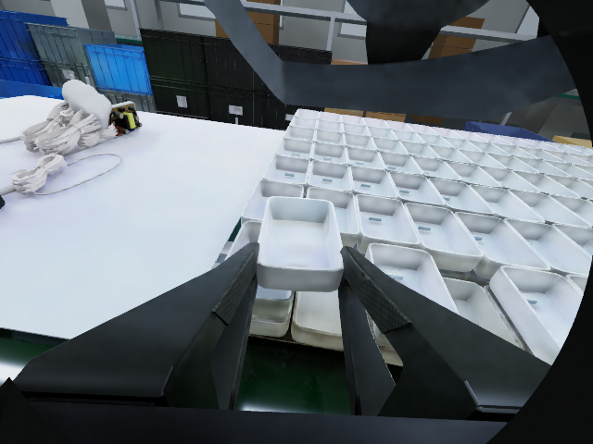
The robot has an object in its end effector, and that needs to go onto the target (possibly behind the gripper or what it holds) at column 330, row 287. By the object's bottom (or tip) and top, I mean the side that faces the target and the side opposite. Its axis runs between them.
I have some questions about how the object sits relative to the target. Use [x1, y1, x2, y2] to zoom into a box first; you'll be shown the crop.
[150, 160, 430, 440]
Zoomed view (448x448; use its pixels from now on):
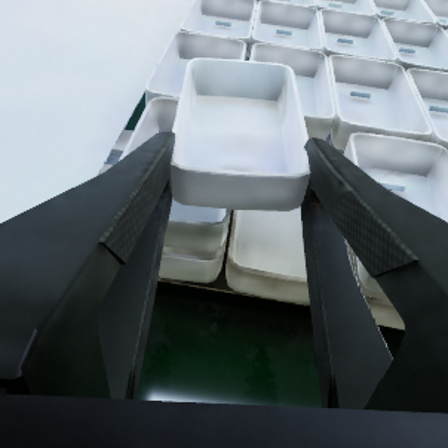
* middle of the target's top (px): (288, 203)
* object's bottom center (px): (236, 148)
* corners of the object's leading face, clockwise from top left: (193, 98), (279, 104), (295, 216), (174, 209)
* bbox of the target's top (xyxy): [223, 141, 352, 290]
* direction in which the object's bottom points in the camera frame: [-0.08, 0.82, 0.57]
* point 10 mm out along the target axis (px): (293, 185)
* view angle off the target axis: 42 degrees
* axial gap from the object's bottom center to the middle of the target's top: 22.5 mm
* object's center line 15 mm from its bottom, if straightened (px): (241, 113)
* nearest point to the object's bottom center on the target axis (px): (300, 159)
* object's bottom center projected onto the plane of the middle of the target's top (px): (230, 192)
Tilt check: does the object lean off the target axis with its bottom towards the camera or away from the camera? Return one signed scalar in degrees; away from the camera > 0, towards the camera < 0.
-1
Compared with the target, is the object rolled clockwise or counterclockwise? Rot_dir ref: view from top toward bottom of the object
counterclockwise
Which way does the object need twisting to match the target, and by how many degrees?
Clockwise, 6°
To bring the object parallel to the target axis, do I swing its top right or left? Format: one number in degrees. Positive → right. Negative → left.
1
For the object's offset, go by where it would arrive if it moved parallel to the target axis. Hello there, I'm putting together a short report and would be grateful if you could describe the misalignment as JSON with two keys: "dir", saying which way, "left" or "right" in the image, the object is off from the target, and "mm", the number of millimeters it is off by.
{"dir": "left", "mm": 21.8}
